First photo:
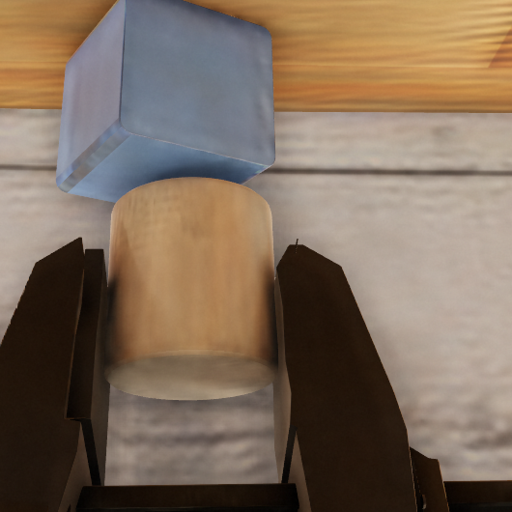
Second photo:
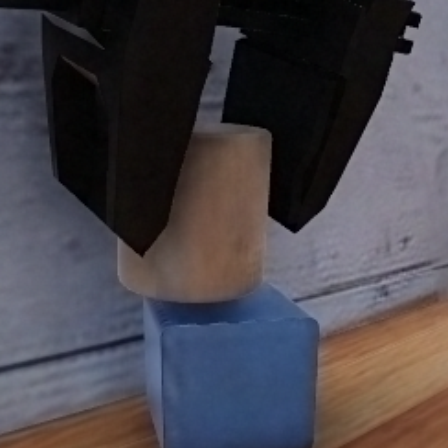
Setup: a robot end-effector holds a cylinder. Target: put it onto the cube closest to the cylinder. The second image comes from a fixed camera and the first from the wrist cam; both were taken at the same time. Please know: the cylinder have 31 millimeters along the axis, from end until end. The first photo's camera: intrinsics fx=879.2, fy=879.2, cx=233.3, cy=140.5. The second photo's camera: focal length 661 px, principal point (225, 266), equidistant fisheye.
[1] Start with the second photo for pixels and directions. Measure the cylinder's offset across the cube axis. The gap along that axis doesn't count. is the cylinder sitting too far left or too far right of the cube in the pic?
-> too far left
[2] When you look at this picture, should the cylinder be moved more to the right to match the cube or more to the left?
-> right
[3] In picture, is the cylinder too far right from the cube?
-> No
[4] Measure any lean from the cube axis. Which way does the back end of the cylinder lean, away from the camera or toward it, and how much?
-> Toward the camera, 4 degrees.
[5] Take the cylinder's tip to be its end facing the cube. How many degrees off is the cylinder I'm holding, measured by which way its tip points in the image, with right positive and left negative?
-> -2°
